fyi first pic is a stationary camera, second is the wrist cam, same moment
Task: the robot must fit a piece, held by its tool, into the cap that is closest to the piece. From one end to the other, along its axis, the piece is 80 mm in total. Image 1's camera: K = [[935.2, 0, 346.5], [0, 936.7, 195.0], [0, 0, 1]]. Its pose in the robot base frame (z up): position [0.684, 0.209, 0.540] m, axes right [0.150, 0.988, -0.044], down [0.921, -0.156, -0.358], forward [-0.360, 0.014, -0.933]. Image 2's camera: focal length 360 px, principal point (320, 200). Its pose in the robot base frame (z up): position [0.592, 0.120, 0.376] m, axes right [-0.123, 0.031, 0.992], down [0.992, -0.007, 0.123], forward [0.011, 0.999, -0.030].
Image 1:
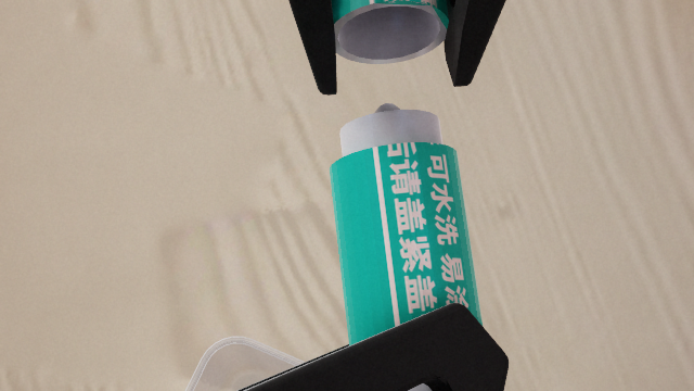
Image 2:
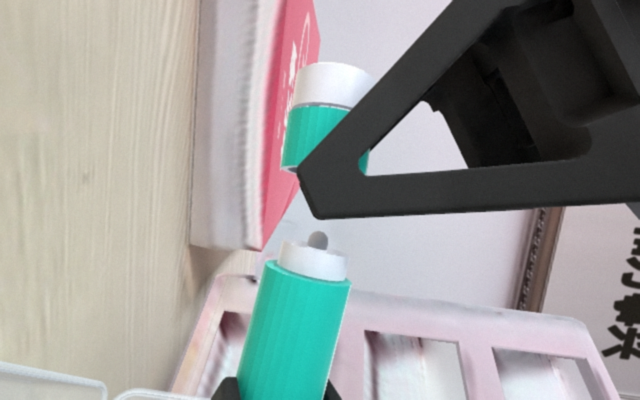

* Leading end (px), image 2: (320, 231)
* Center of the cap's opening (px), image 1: (389, 33)
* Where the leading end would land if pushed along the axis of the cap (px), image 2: (328, 173)
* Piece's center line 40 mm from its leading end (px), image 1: (412, 304)
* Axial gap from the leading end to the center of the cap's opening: 16.6 mm

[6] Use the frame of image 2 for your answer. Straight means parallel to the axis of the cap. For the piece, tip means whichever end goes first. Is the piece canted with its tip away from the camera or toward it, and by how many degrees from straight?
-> Tip toward the camera, 1.6°

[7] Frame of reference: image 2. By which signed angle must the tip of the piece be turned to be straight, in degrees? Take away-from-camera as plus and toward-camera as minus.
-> +1.6°

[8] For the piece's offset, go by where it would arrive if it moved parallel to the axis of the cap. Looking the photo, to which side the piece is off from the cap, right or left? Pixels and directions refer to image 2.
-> Right
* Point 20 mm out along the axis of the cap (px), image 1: (399, 122)

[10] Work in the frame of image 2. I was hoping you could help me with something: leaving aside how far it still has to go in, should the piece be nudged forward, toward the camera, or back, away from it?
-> back
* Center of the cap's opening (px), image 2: (323, 174)
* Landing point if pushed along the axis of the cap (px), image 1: (378, 30)
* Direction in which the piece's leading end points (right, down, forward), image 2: [0.25, -0.97, 0.03]
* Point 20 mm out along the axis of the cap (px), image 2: (313, 241)

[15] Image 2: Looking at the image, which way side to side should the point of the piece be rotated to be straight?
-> Left
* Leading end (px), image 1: (386, 104)
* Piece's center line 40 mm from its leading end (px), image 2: (285, 368)
